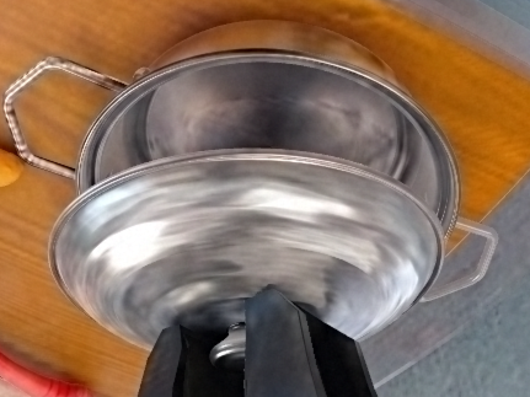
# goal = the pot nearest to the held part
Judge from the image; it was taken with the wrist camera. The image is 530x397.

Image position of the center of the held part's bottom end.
(248, 274)
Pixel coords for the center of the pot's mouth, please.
(265, 220)
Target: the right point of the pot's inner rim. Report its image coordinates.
(448, 230)
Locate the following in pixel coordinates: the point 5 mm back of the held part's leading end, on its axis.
(248, 292)
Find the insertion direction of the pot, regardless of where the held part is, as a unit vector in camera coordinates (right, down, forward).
[0.10, -0.53, 0.84]
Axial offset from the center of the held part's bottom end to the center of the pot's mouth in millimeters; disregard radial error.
14.6 mm
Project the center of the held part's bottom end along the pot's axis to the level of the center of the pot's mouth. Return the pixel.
(253, 230)
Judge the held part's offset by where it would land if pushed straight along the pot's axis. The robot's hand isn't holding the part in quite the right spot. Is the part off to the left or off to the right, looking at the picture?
It's off to the left.
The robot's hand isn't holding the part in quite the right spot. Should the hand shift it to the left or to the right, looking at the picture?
It should shift it to the right.
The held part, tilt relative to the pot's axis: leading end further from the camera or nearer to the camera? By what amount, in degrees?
6.4 deg nearer
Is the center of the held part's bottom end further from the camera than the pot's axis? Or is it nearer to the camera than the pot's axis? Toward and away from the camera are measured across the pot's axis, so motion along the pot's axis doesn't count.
Further
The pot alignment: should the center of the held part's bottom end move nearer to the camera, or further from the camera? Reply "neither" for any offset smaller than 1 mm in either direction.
Nearer
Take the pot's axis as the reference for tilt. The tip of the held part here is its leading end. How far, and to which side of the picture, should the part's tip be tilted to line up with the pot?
5.6° to the right
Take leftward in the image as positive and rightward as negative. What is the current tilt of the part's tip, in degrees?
5.6°
